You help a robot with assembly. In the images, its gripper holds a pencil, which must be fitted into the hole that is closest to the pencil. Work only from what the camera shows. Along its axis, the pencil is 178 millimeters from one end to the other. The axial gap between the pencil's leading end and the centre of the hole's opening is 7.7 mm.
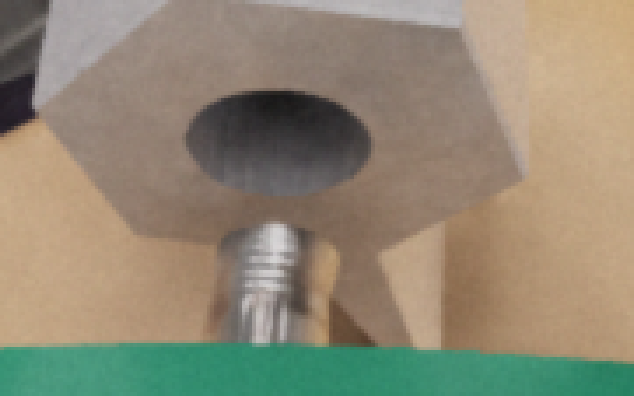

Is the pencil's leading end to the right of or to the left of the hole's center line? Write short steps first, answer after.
Leading end at [276, 256], hole at [275, 145]
Gap along the axis ≈ 7.7 mm
Pushed straight in, it lands at [284, 160]
Its miss has a component of 10.1 px to the right
Scale that way ≈ 15.14 px/mm
Offset = 10.1 / 15.14 = 0.7 mm
So: right

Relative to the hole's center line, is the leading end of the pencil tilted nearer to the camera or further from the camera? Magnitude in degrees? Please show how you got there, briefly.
Leading end at [276, 256]
10 mm back along its center line: [262, 393]
If it were straight, that would be at [265, 394]
The difference has a component of 0.6 px nearer to the camera
At about 7.03 px/mm, that's 0.6 / 7.03 = 0.1 mm
Its tail end leans asin(0.1 / 10) = 1° that way, so its leading end points further from the camera
So: further, 1°

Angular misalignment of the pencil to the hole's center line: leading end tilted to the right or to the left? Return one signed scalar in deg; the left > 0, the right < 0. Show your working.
Leading end at [276, 256]
10 mm back along its center line: [262, 393]
If it were straight, that would be at [265, 394]
The difference has a component of 2.5 px to the left
At about 16.48 px/mm, that's 2.5 / 16.48 = 0.2 mm
Its tail end leans asin(0.2 / 10) = 1° that way, so its leading end points to the right
So: -1

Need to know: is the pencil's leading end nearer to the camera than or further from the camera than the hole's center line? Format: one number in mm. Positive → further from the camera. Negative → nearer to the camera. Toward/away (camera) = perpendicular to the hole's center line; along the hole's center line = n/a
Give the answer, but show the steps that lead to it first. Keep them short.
Leading end at [276, 256], hole at [275, 145]
Gap along the axis ≈ 7.7 mm
Pushed straight in, it lands at [284, 160]
Its miss has a component of 14.0 px further from the camera
Scale that way ≈ 8.51 px/mm
Offset = 14.0 / 8.51 = 1.6 mm
So: 1.6

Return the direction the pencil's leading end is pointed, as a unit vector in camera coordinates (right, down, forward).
[0.19, -0.85, 0.49]

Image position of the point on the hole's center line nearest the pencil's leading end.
[267, 242]
